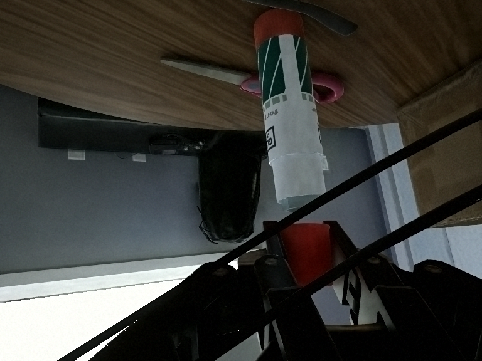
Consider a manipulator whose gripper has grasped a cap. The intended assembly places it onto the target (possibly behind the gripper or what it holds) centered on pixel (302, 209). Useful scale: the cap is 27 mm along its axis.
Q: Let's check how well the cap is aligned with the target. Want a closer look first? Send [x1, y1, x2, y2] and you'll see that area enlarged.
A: [230, 180, 370, 320]
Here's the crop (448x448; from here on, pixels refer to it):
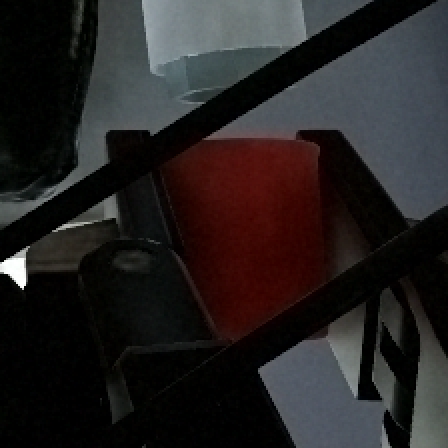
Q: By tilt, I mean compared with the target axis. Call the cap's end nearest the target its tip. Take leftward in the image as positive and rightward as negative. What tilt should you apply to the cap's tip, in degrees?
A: 4°
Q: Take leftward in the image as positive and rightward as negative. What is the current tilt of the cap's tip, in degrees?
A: -4°
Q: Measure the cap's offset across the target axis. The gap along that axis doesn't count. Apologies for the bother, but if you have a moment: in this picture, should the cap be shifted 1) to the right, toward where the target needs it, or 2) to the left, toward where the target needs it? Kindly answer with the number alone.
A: 1
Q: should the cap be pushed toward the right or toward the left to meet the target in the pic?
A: toward the right
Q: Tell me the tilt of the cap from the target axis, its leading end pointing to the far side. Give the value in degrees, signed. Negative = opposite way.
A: 2
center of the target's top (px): (232, 93)
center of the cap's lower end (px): (227, 150)
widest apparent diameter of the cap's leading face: 182 px
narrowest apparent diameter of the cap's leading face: 23 px
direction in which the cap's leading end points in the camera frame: [-0.01, -0.97, 0.26]
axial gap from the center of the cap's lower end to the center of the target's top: 8.2 mm
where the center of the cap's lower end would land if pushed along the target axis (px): (220, 94)
